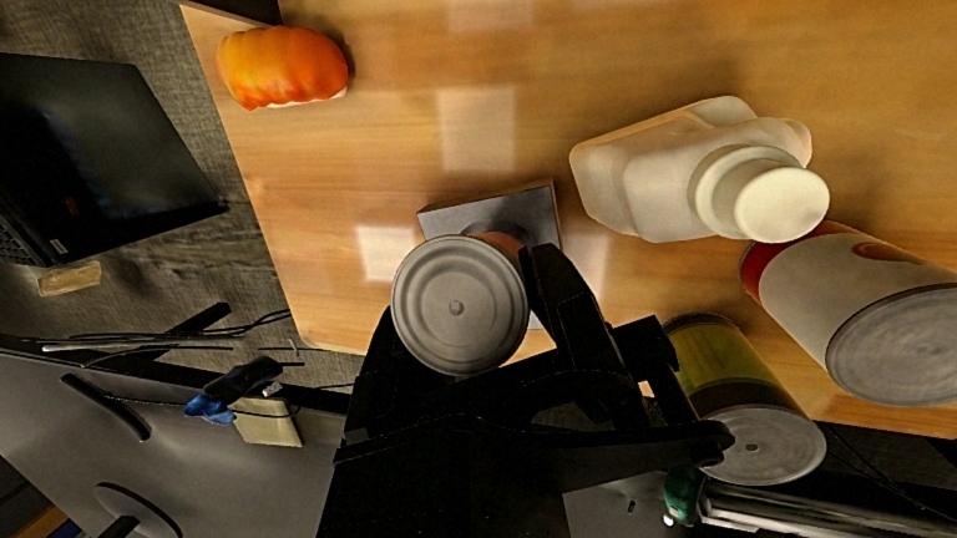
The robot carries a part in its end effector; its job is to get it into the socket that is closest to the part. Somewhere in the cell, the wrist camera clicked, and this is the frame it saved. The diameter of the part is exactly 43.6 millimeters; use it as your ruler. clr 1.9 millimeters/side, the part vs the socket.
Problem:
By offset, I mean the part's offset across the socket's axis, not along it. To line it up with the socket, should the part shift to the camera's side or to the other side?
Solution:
the camera's side

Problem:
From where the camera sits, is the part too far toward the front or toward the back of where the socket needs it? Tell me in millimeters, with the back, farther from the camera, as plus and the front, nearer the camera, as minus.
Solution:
+1.2 mm

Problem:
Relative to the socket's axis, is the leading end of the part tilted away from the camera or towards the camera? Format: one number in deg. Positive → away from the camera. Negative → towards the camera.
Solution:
17

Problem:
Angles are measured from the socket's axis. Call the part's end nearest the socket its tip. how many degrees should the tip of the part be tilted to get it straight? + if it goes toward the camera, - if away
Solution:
+17°

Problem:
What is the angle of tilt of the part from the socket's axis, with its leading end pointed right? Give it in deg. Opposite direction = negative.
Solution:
7

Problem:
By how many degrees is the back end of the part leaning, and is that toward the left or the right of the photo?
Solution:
7°, toward the left.
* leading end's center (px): [495, 276]
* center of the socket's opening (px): [495, 263]
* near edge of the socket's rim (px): [513, 222]
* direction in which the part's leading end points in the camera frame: [0.25, -0.13, 0.96]
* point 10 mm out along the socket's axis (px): [491, 272]
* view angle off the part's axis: 14°
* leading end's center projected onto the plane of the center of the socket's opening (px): [498, 267]
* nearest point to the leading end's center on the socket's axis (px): [492, 272]
